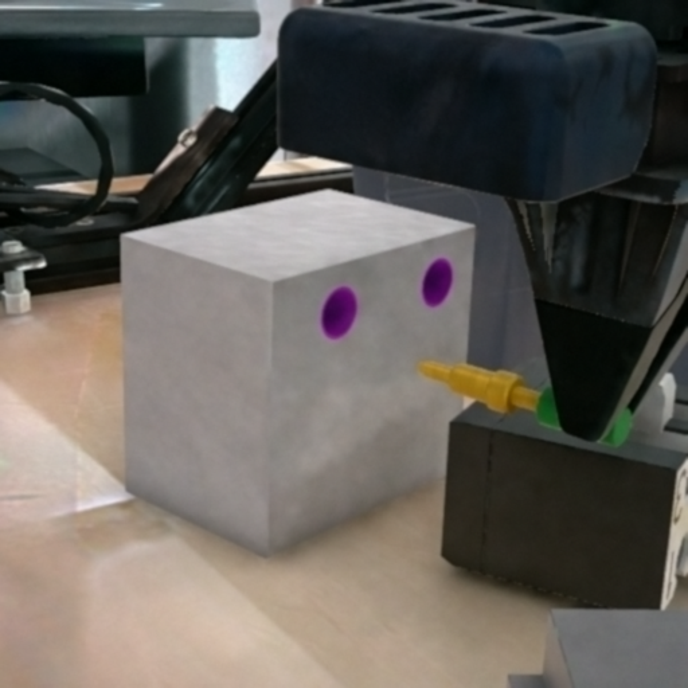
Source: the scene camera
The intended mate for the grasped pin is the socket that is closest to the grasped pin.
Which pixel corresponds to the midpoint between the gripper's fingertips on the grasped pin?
(605, 427)

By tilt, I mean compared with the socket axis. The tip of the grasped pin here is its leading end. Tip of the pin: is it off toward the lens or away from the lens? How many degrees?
Toward the lens, 4°

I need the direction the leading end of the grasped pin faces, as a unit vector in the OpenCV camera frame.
[-0.79, -0.24, 0.56]

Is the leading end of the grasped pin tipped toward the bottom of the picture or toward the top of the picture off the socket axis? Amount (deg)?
Down, 1°

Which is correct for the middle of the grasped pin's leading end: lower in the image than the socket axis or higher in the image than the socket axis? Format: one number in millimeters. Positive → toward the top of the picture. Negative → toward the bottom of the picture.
-6.7

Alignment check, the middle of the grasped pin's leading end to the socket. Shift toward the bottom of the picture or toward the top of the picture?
Up

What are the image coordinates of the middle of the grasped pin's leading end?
(419, 366)

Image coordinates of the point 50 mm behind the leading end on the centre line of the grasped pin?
(598, 420)

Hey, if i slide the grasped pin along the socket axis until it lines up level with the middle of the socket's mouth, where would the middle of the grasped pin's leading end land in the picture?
(334, 338)

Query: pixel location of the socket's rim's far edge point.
(353, 317)

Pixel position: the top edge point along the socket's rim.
(346, 290)
